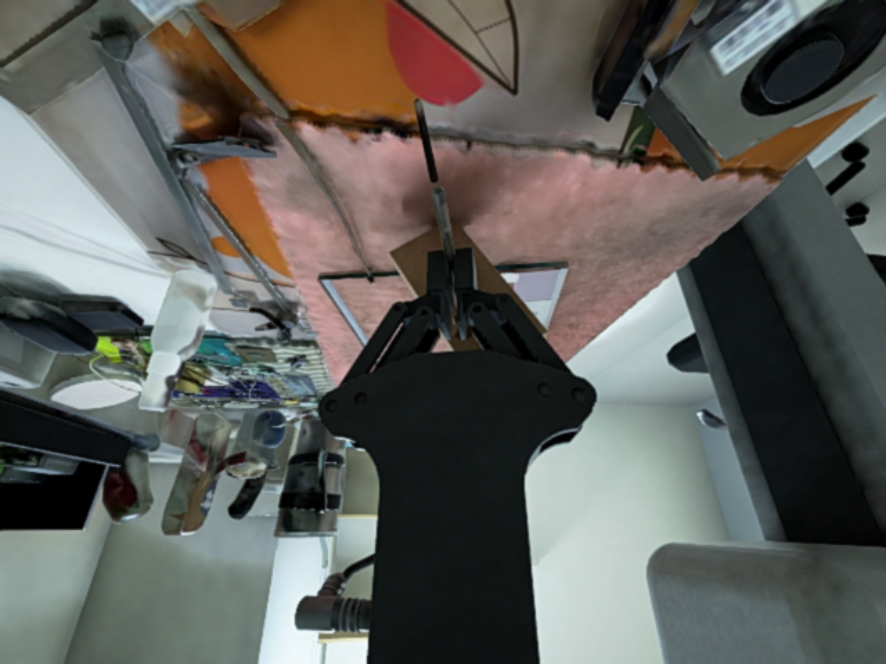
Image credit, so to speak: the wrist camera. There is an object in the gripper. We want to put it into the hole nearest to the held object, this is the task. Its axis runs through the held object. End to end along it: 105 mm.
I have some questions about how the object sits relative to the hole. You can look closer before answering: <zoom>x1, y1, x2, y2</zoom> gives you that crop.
<zoom>380, 240, 520, 380</zoom>
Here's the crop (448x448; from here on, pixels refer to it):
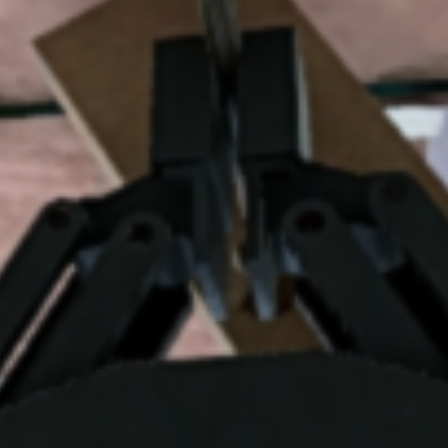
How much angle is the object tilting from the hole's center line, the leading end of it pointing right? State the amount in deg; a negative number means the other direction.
0
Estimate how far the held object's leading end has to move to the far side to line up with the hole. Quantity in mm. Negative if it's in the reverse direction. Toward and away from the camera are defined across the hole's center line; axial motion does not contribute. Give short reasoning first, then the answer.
Leading end at (264, 259), hole at (267, 283)
Gap along the axis ≈ 13.7 mm
Pushed straight in, it lands at (272, 297)
Its miss has a component of 13.8 px to the near side
Scale that way ≈ 5.26 px/mm
Offset = 13.8 / 5.26 = 2.6 mm
Answer: 2.6
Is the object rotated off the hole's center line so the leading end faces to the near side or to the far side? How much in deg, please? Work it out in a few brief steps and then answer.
If it were straight, the object would be seen about 28° from end-on
It's seen about 37° from end-on
Its tail end leans 37 - 28 = 9° to the far side, so its leading end points to the near side
Answer: 9 deg to the near side
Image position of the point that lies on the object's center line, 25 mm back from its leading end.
(242, 155)
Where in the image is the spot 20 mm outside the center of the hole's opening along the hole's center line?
(255, 226)
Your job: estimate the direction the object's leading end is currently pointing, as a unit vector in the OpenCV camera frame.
[0.16, 0.57, 0.80]
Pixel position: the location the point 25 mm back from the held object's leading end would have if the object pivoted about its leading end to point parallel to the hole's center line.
(247, 177)
